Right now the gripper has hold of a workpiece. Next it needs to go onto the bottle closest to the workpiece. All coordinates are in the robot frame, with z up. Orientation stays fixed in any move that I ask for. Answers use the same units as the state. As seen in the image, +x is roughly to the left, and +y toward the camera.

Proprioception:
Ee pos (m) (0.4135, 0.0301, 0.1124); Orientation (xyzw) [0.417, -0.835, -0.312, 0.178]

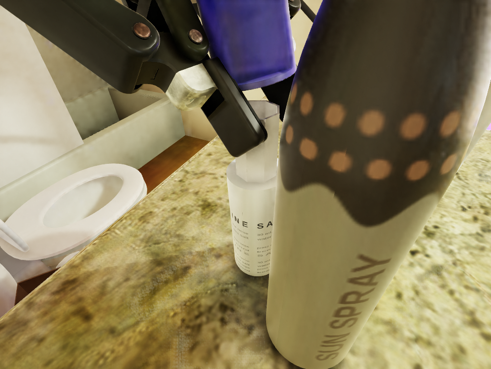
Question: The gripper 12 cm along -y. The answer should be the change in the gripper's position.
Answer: (0.0000, -0.1200, 0.0000)
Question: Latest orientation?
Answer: [0.417, -0.835, -0.312, 0.178]
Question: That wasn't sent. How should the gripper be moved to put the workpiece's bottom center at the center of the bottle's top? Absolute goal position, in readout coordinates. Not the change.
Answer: (0.4138, 0.0298, 0.0980)
